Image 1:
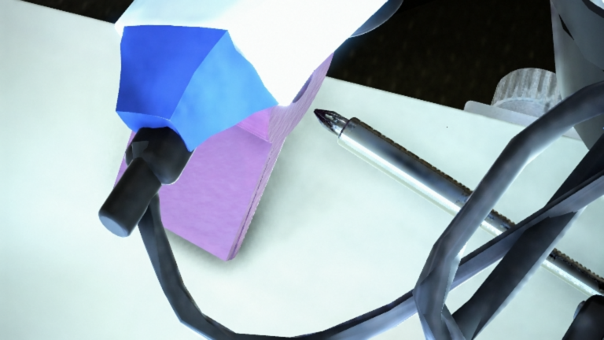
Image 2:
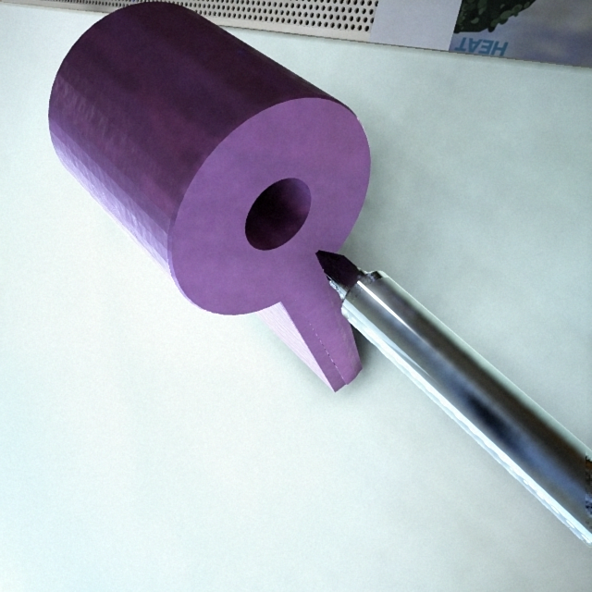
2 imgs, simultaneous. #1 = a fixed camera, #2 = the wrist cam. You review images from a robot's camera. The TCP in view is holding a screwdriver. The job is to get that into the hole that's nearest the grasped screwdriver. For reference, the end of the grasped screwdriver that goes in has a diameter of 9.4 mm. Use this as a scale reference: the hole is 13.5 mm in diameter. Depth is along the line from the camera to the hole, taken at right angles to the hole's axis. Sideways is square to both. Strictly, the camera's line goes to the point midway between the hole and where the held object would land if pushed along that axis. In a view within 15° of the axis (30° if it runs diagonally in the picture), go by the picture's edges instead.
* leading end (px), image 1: (314, 110)
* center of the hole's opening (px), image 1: (303, 82)
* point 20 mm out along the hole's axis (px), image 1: (362, 112)
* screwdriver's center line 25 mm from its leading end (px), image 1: (385, 154)
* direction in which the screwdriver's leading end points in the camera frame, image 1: [-0.82, -0.53, 0.22]
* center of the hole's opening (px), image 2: (279, 215)
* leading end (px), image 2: (317, 252)
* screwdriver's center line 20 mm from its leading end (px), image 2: (401, 328)
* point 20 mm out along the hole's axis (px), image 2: (359, 281)
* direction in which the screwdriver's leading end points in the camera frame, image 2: [-0.62, -0.60, 0.50]
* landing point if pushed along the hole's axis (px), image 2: (295, 234)
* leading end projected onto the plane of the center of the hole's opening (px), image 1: (297, 101)

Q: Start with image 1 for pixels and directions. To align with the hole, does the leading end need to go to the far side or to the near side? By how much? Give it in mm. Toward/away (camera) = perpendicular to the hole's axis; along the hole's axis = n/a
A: 4 mm to the near side

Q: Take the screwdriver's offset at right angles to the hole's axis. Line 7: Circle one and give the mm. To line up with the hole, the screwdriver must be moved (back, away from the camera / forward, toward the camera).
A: Forward, toward the camera, 4 mm

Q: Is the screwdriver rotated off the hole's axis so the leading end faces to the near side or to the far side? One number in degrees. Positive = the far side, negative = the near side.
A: -1

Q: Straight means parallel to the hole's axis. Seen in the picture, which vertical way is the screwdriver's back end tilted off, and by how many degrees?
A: Down, 5°

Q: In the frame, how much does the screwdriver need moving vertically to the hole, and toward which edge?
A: 6 mm, toward the top edge

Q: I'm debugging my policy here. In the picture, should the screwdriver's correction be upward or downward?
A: Upward

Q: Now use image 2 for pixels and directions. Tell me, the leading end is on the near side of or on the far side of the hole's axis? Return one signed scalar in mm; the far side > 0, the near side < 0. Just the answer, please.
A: 7

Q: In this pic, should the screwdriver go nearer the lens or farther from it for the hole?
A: Nearer
